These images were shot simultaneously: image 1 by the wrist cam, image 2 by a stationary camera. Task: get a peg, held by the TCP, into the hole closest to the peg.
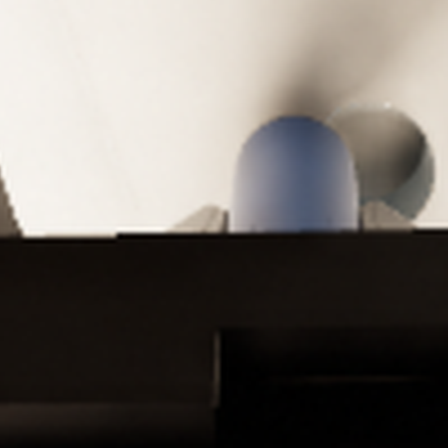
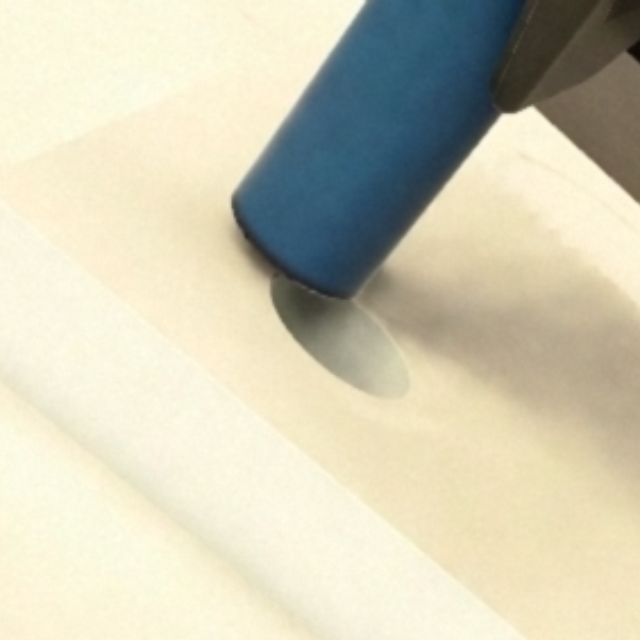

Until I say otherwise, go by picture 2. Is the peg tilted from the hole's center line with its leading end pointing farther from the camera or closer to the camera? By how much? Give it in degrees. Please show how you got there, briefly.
If it were straight, the peg would be seen about 68° from end-on
It's seen about 67° from end-on
Its back end leans 68 - 67 = 1° closer to the camera, so its leading end points farther from the camera
Answer: 1° farther

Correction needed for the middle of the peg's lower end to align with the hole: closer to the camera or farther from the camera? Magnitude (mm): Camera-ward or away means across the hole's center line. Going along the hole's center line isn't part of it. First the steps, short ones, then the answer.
Picture 2: leading end at (295, 245), hole at (343, 334)
Picture 1: leading end at (294, 175), hole at (370, 170)
Let g be the gap along the axis, d the offset away from picture 2's camera, and s the offset to the right in picture 2
s ≈ -9.1 mm
In picture 2 it looks 3.6 mm out along the axis: 0.92 g + 0.4 d + 0.01 s = 3.6
In picture 1 it looks -0.6 mm out along the axis: 0.32 g - 0.91 d - 0.28 s = -0.6
Solving: g = 2.2 mm, d = 4.2 mm
Answer: 4.2 mm closer
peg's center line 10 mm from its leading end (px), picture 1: (293, 204)
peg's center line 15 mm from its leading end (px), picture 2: (383, 127)
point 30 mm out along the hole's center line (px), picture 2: (539, 91)
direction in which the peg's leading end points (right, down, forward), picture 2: [-0.60, 0.59, 0.54]
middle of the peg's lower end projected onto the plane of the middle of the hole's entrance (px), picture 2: (283, 261)
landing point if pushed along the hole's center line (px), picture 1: (294, 169)
